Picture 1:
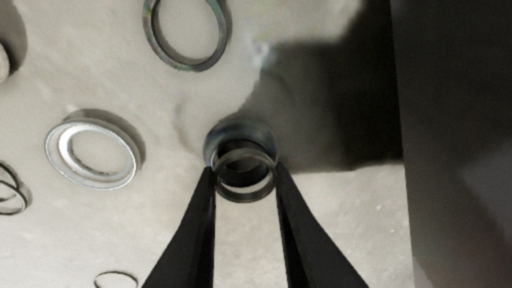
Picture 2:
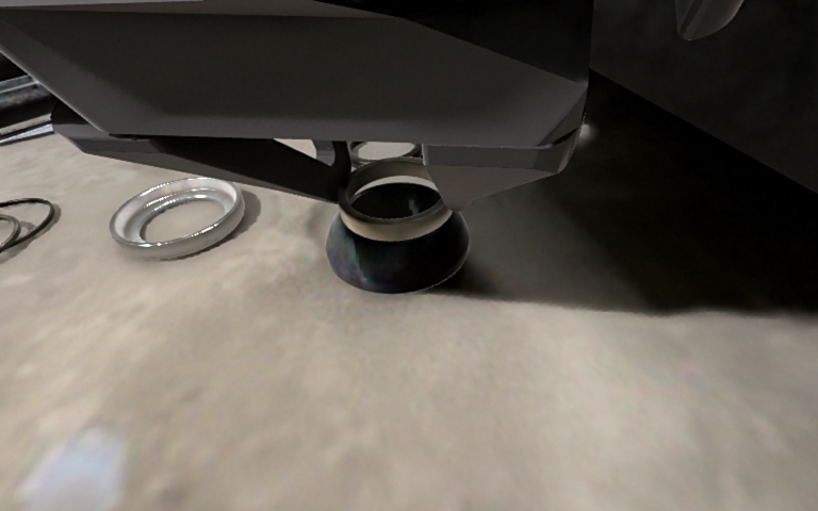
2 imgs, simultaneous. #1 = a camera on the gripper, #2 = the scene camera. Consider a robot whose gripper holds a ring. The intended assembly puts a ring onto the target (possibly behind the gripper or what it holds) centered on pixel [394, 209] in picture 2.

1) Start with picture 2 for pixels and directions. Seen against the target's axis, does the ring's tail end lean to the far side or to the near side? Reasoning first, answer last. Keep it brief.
If it were straight, the ring would be seen about 58° from end-on
It's seen about 54° from end-on
Its tail end leans 58 - 54 = 4° to the near side, so its leading end points to the far side
=> near side
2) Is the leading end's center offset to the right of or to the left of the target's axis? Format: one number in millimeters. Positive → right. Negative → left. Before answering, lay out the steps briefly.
Leading end at (397, 203), target at (394, 209)
Gap along the axis ≈ 4.7 mm
Pushed straight on, it lands at (398, 216)
Its miss has a component of 3.1 px right
Scale that way ≈ 3.17 px/mm
Offset = 3.1 / 3.17 = 1.0 mm
=> 1.0
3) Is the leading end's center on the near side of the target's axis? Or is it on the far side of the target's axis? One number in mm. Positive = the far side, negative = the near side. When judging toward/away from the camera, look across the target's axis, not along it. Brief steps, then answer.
Picture 2: leading end at (397, 203), target at (394, 209)
Picture 1: leading end at (245, 174), target at (241, 164)
Let g be the gap along the axis, d the offset away from picture 2's camera, and s the offset to the right in picture 2
s ≈ 1.0 mm
In picture 2 it looks 1.7 mm out along the axis: 0.84 g + 0.55 d = 1.7
In picture 1 it looks 5.5 mm out along the axis: 0.55 g - 0.8 d - 0.24 s = 5.5
Solving: g = 4.6 mm, d = -4.0 mm
=> -4.0
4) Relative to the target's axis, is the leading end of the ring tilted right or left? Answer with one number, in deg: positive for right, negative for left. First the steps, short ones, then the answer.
Leading end at (397, 203)
10 mm back along its center line: (394, 175)
If it were straight, that would be at (394, 174)
The difference has a component of 0.7 px left
At about 3.44 px/mm, that's 0.7 / 3.44 = 0.2 mm
Its tail end leans asin(0.2 / 10) = 1° that way, so its leading end points right
=> 1
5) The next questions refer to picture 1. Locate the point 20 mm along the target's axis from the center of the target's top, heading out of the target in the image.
(241, 187)
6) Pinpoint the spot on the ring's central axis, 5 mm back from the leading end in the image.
(245, 180)
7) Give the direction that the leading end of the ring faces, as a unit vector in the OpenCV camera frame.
[-0.09, -0.52, 0.85]
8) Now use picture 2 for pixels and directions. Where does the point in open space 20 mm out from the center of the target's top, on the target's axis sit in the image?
(389, 152)
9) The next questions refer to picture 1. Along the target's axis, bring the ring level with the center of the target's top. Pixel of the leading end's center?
(244, 169)
